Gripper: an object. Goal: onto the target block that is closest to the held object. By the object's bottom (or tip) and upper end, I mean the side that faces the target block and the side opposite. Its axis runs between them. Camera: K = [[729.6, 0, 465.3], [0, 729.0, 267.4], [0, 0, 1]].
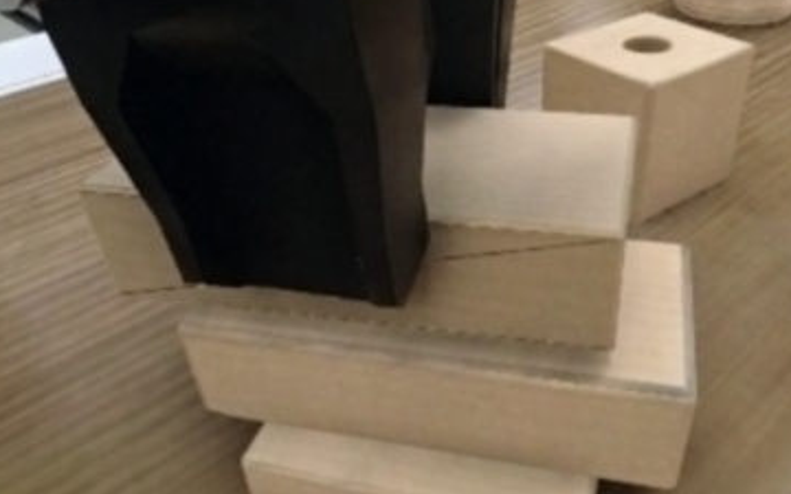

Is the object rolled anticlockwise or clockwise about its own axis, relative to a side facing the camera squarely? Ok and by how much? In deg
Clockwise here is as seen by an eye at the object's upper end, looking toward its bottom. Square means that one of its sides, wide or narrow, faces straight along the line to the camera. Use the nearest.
clockwise, 23°
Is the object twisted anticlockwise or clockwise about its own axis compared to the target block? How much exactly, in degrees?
0°
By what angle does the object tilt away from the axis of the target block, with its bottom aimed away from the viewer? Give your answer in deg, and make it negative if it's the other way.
-1
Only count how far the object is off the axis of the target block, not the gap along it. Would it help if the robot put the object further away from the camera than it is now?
No
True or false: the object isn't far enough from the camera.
False
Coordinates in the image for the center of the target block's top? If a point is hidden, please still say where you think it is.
(446, 281)
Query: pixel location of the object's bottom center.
(385, 254)
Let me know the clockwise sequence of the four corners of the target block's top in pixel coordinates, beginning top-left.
(274, 201), (693, 239), (699, 399), (169, 328)
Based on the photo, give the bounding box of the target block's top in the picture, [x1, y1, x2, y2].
[169, 201, 699, 399]
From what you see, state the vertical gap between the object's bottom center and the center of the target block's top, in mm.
1.2 mm
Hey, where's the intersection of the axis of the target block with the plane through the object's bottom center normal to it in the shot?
(446, 273)
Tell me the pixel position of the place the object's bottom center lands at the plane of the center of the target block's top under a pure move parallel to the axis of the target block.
(386, 262)
